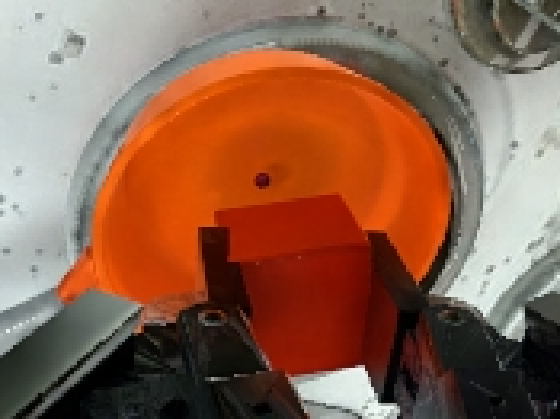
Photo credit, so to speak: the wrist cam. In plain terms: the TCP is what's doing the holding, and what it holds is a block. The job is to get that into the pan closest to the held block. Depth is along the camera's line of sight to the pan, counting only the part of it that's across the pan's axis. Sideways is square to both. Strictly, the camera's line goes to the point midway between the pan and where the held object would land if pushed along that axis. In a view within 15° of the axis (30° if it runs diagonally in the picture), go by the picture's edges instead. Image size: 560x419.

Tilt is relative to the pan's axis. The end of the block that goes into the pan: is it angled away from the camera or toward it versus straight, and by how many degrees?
Away from the camera, 13°

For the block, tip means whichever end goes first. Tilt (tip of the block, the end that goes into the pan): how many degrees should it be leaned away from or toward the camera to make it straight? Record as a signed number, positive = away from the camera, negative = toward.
-13°

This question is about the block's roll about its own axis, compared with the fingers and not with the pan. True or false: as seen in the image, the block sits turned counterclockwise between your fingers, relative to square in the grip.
True

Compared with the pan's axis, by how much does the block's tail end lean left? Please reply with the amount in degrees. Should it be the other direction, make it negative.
0

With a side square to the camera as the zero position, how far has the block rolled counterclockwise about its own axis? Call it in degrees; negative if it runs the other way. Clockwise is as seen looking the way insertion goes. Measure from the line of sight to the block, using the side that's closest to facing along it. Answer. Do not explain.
-12

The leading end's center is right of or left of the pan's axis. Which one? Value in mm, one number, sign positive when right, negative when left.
-0.4
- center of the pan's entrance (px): [277, 236]
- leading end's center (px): [283, 257]
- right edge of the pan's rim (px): [438, 178]
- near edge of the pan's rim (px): [224, 90]
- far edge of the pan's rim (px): [315, 348]
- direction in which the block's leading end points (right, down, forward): [0.02, -0.39, 0.92]
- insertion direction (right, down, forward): [-0.07, -0.58, 0.81]
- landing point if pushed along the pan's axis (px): [276, 237]
